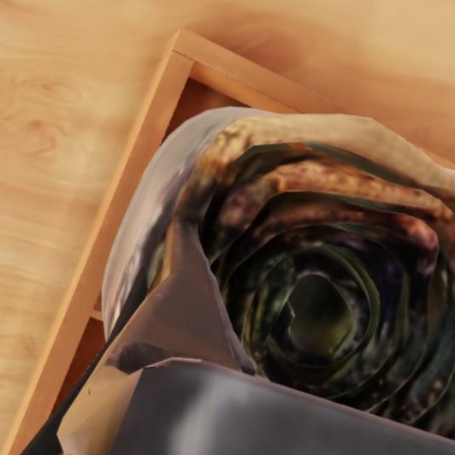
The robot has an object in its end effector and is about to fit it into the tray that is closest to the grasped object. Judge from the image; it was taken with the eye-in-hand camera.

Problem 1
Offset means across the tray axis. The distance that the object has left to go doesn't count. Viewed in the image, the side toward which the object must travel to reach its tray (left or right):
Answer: Right
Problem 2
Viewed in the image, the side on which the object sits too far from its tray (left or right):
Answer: Left
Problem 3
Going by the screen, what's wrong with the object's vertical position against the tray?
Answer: It's low
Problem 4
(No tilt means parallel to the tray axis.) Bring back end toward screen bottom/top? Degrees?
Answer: Toward screen top, 3.6°
